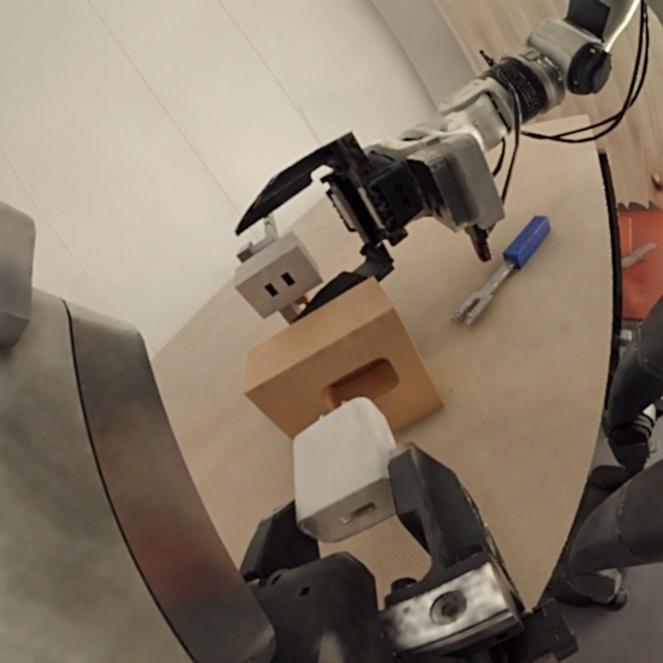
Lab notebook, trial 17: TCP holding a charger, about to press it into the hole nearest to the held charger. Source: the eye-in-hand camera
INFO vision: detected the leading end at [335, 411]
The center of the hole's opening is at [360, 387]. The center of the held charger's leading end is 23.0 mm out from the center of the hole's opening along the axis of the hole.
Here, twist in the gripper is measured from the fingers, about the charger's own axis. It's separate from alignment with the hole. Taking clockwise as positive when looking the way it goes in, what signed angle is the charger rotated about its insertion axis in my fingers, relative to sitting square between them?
-4.0°

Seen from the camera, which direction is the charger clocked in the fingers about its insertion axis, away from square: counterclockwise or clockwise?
counterclockwise

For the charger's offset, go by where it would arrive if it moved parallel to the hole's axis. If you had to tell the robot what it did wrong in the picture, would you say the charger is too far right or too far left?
I'd say it's too far left.

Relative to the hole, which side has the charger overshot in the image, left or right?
Left

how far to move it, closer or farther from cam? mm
farther, 10 mm

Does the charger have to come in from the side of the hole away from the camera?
No

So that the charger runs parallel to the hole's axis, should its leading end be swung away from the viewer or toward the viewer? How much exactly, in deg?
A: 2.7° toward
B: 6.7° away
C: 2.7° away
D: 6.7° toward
D

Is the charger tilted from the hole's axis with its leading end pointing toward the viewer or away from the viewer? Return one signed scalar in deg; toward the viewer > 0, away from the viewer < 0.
-6.7

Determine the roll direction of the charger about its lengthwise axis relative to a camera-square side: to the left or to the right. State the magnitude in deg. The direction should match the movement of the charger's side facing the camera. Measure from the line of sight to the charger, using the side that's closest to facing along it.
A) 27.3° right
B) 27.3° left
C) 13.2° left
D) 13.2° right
B

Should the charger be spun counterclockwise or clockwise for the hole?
Clockwise

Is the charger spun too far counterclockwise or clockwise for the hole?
Counterclockwise

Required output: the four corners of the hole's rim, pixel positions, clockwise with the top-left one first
[315, 391], [384, 352], [403, 384], [338, 418]

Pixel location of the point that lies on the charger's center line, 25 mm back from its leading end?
[342, 446]

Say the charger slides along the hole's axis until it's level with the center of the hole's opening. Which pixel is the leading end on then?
[328, 381]
